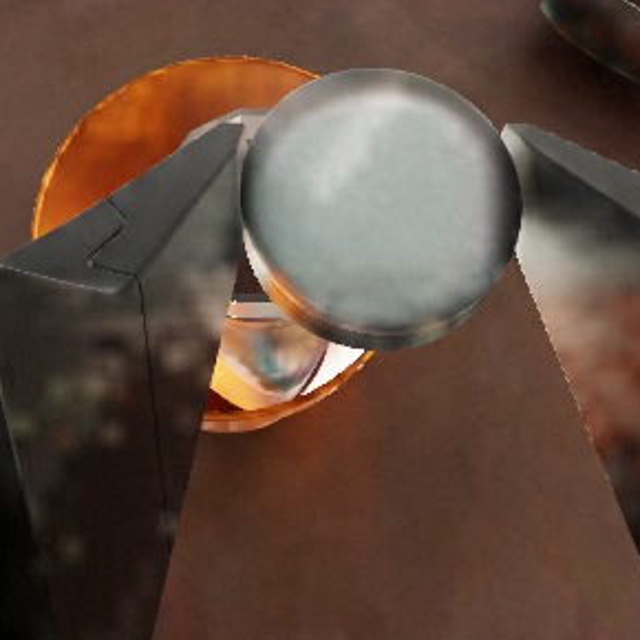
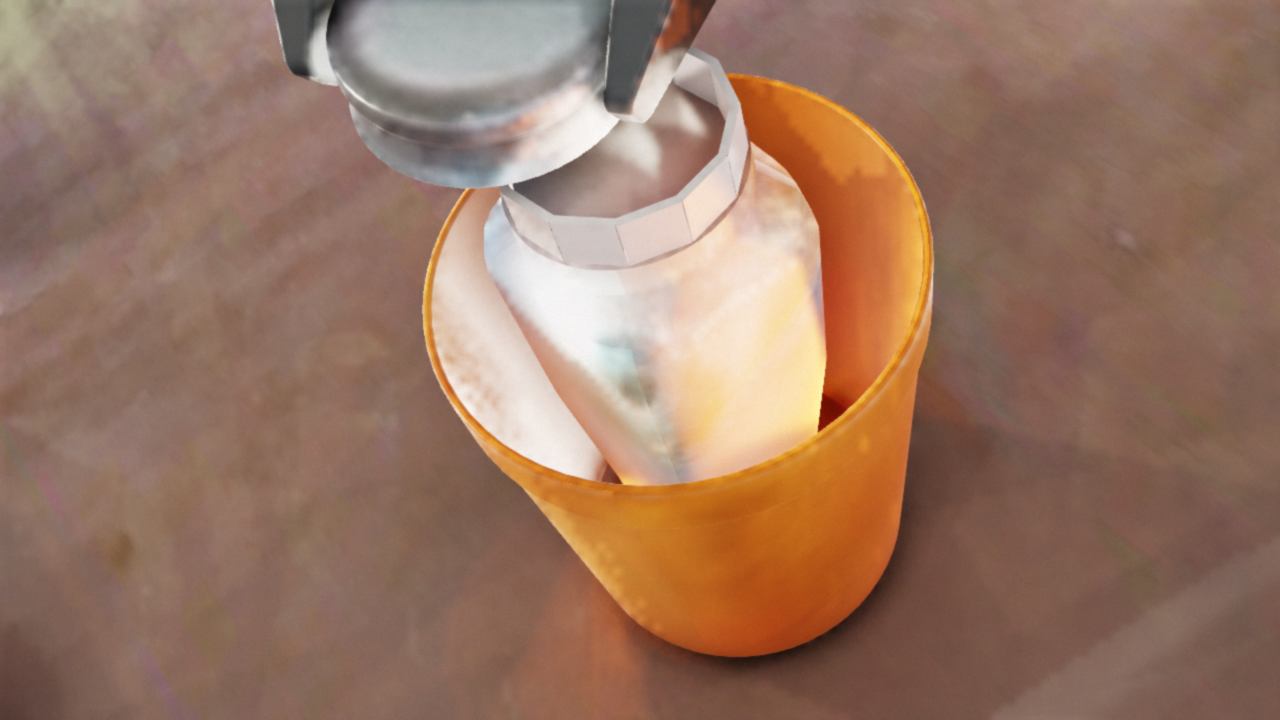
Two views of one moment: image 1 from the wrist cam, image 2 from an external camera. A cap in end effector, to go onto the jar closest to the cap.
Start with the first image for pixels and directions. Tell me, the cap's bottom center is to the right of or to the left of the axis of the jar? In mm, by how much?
18 mm right
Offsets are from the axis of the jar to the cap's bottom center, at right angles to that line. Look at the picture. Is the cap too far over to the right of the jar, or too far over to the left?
right
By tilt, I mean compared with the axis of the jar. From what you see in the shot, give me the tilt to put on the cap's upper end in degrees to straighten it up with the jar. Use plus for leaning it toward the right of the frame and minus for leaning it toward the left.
4°
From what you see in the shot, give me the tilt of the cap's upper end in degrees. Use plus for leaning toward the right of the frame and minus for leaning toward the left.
-4°
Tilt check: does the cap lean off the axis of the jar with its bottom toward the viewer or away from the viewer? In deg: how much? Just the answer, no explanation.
1° away
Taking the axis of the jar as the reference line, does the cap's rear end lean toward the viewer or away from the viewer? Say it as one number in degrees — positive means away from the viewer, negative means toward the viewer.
-1
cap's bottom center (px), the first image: [373, 215]
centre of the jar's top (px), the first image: [263, 197]
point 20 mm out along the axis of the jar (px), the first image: [267, 140]
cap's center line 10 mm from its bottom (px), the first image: [379, 189]
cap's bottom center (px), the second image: [495, 74]
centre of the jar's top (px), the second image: [611, 125]
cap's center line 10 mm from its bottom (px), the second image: [479, 21]
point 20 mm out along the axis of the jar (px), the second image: [578, 18]
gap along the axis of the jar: 4 mm
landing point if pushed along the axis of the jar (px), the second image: [503, 94]
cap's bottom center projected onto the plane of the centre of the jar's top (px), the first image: [368, 225]
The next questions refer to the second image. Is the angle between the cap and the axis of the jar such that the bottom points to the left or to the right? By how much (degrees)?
4° left
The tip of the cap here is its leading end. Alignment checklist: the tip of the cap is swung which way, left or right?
left
